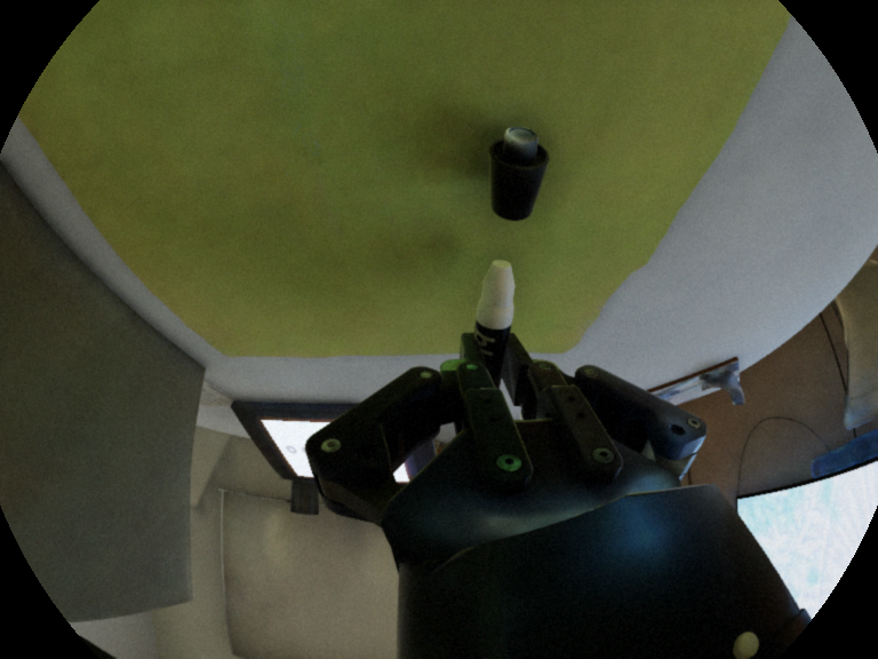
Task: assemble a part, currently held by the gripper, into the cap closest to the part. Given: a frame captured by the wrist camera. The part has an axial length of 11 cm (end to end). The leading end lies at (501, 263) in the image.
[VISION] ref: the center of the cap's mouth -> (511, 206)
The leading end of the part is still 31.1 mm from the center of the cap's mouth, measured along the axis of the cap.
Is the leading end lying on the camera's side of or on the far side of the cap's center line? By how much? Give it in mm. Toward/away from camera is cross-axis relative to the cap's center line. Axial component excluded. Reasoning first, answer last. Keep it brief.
Leading end at (501, 263), cap at (511, 206)
Gap along the axis ≈ 31.1 mm
Pushed straight in, it lands at (510, 210)
Its miss has a component of 4.2 px towards the camera
Scale that way ≈ 1.8 px/mm
Offset = 4.2 / 1.8 = 2.3 mm
Answer: camera's side, 2.3 mm

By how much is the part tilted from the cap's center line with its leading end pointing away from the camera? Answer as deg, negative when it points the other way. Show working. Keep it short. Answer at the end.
Leading end at (501, 263)
50 mm back along its center line: (488, 353)
If it were straight, that would be at (491, 319)
The difference has a component of 38.9 px towards the camera
At about 1.68 px/mm, that's 38.9 / 1.68 = 23.2 mm
Its tail end leans asin(23.2 / 50) = 28° that way, so its leading end points away from the camera
Answer: 28
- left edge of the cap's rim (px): (491, 202)
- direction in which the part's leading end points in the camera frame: [0.03, -0.81, -0.59]
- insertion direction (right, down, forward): [-0.05, -0.45, -0.89]
